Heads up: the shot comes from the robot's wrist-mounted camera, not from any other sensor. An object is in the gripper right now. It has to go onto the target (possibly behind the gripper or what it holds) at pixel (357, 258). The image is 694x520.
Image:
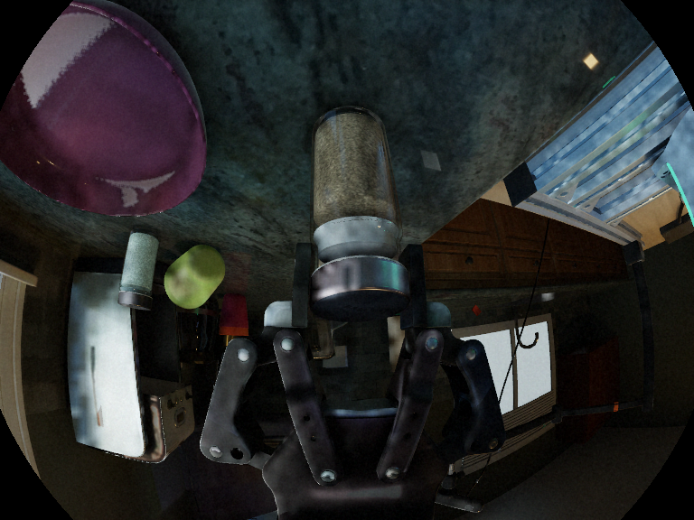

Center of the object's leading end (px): [359, 279]
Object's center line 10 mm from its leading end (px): [360, 299]
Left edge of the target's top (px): [314, 260]
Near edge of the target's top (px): [356, 241]
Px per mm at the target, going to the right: 2.2
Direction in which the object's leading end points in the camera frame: [-0.05, -0.87, 0.50]
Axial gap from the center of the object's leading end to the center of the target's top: 9.3 mm
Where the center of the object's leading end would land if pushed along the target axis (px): [358, 260]
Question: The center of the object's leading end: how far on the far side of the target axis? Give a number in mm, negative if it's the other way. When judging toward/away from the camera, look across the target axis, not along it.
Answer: 3.1
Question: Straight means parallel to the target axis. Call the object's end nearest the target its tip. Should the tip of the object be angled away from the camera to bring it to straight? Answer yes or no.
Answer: no
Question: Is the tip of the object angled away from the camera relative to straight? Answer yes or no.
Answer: yes
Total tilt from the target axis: 12°
